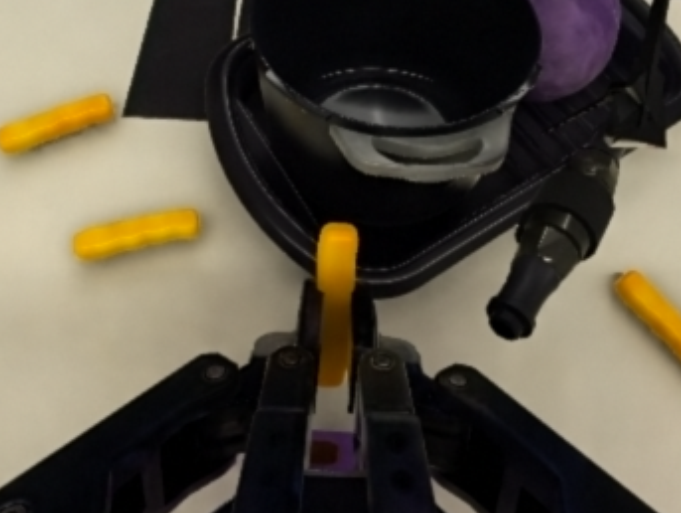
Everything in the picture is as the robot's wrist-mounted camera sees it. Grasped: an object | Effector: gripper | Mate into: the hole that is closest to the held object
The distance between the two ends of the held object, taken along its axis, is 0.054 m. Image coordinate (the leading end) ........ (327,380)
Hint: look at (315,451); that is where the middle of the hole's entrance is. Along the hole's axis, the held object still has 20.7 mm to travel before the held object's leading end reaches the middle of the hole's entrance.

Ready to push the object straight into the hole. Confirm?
Not yet. Tilt the object's tail end 12.1° away from the viewer, pivoting on its leading end. Shift the object 1.9 mm to the left and 4.7 mm toward the viewer. Then push it straight in.
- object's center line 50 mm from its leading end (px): (338,237)
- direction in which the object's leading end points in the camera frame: [-0.08, 0.98, 0.16]
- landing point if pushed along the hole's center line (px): (322,444)
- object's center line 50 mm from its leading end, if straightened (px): (339,229)
